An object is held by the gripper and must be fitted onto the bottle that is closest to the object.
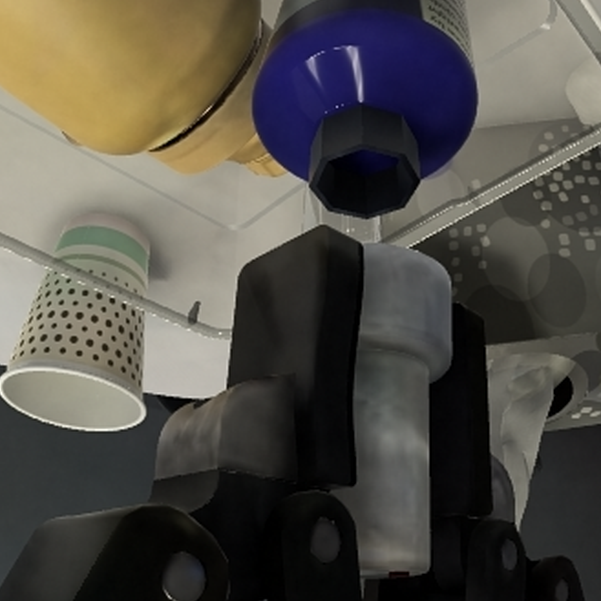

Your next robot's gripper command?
Tilt the object's rear end 4° to the near side, pivoting on its leading end. Shift the object 5 mm to the far side. Then guide it straight on.
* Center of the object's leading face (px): (369, 287)
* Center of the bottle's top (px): (364, 184)
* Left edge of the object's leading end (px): (287, 288)
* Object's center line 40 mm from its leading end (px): (373, 523)
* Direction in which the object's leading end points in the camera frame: [-0.03, -0.90, 0.44]
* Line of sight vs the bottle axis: 47°
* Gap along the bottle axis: 29 mm
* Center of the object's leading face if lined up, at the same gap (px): (368, 303)
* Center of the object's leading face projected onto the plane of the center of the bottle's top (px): (365, 166)
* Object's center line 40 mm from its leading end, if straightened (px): (378, 520)
